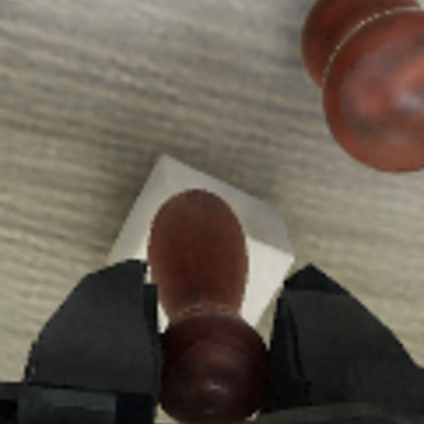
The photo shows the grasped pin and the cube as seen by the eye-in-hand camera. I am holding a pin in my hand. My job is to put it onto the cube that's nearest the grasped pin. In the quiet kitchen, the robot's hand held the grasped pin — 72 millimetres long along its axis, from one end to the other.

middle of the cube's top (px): (199, 287)
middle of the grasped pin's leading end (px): (194, 228)
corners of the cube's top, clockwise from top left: (166, 198), (297, 258), (230, 369), (105, 314)
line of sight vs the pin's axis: 19°
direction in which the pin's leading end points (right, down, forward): [0.02, -0.42, 0.91]
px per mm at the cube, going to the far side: 4.4
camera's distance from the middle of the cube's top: 23.1 cm
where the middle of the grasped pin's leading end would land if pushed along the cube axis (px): (194, 225)
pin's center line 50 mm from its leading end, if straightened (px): (207, 345)

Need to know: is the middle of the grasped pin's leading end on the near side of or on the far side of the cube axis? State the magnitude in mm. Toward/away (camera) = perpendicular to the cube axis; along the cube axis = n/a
near side, 13.6 mm

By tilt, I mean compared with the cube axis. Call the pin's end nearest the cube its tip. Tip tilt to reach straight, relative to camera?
3° toward the camera.

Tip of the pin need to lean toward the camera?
Yes
